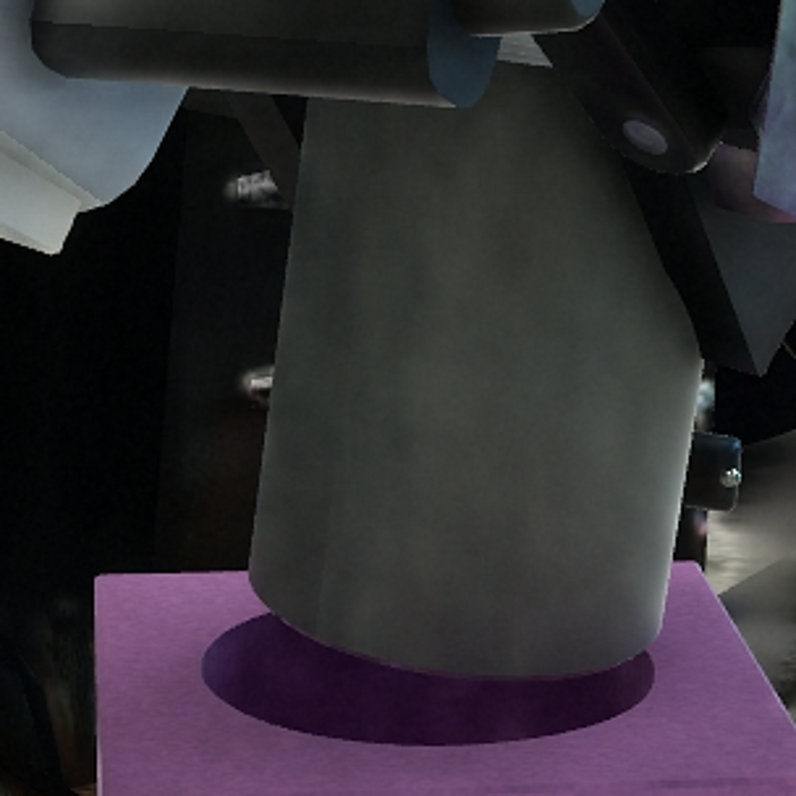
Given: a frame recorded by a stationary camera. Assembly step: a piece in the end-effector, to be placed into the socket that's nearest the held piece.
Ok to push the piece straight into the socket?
No. Tilt the piece's upper end 7 deg left and 3 deg away from the camera, pivoting on its lower end. Shift the piece 2.5 mm left and 5.2 mm toward the camera. Then push it straight in.
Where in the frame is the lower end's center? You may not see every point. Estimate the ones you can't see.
(454, 602)
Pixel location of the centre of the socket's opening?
(429, 664)
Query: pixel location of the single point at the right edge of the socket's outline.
(659, 667)
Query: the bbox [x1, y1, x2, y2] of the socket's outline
[200, 593, 653, 745]
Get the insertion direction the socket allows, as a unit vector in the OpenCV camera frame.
[-0.03, 0.96, 0.28]
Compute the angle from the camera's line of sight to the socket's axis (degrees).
70 deg
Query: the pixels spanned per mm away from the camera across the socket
3.2
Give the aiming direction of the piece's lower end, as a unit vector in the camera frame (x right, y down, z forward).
[-0.14, 0.94, 0.31]
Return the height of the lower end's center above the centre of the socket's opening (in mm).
5.1 mm
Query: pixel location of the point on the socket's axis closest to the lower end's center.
(430, 617)
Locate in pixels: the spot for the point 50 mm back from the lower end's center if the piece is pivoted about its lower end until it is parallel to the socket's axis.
(462, 133)
